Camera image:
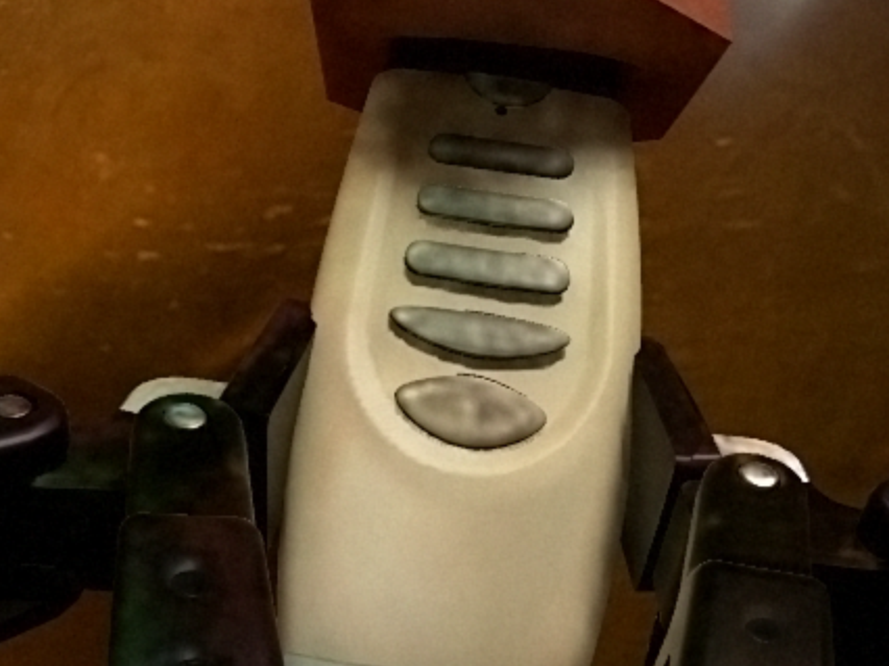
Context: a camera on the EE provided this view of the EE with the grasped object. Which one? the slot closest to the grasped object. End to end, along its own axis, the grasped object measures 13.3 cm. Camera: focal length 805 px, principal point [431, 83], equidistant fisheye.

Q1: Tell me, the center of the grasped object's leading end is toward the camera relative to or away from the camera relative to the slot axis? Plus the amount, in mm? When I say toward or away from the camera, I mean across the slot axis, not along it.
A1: Away, 2 mm

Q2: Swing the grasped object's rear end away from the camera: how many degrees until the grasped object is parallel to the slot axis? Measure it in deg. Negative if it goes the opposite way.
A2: 15

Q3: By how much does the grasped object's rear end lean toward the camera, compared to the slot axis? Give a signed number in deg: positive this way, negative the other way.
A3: 15

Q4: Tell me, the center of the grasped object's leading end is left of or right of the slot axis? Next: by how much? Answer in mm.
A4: Left, 2 mm

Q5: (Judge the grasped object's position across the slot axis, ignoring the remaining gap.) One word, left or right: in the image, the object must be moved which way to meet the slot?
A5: right
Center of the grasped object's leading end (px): [498, 110]
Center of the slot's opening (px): [509, 76]
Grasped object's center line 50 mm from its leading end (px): [471, 357]
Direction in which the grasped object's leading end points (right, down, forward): [0.13, -0.74, 0.66]
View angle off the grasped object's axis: 50°
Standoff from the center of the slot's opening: 7 mm
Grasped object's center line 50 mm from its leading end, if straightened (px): [474, 376]
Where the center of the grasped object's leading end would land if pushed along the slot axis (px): [501, 79]
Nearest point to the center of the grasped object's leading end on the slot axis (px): [507, 107]
